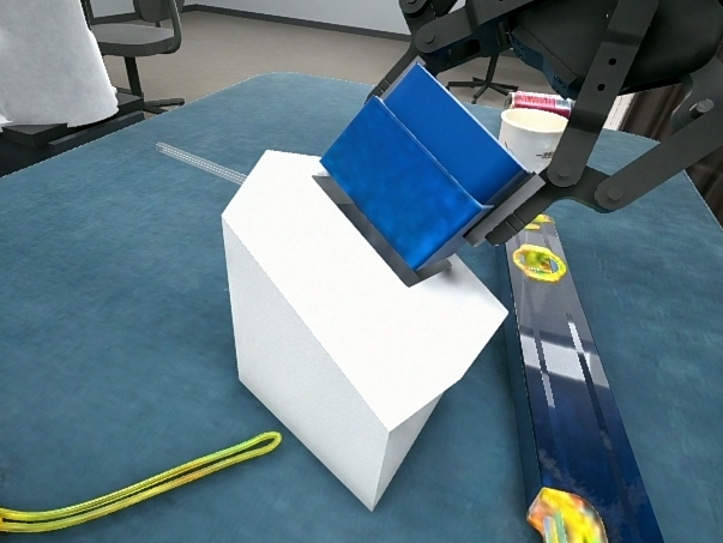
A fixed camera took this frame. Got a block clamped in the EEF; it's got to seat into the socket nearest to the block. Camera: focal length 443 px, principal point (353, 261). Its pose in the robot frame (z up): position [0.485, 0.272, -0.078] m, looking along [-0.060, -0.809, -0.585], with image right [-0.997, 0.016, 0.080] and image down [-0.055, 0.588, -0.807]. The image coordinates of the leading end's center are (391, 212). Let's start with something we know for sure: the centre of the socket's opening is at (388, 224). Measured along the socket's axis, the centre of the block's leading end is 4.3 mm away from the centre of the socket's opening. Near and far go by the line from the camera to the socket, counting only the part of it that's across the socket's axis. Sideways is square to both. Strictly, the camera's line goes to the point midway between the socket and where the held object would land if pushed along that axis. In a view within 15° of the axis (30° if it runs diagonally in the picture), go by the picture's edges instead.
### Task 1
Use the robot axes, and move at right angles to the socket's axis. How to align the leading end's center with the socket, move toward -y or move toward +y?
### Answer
+y

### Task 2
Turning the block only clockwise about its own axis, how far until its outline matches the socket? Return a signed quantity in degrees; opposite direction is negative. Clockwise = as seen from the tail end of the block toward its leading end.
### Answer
0.7

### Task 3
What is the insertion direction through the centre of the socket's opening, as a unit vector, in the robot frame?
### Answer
[0.55, 0.02, -0.83]

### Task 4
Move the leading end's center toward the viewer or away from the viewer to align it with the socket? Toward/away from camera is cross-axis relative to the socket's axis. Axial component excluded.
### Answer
toward

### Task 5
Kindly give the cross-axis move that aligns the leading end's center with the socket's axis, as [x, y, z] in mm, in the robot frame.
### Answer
[-1.1, 4.2, -0.6]

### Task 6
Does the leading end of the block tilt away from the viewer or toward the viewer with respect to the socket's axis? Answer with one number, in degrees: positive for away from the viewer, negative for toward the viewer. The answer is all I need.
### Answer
-2.3

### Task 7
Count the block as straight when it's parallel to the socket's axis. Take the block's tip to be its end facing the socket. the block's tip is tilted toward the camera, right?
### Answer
yes

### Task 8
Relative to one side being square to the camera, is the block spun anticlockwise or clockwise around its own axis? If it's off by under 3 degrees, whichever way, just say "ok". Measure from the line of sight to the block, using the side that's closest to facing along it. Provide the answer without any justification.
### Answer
clockwise

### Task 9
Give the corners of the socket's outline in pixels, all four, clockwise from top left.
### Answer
(309, 175), (374, 179), (453, 265), (407, 288)

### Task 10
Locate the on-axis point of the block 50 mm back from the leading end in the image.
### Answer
(471, 130)

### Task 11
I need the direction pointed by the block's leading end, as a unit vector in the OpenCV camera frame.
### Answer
[-0.65, 0.65, 0.40]

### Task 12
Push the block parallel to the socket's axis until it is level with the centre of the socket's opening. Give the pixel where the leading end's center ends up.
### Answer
(385, 218)
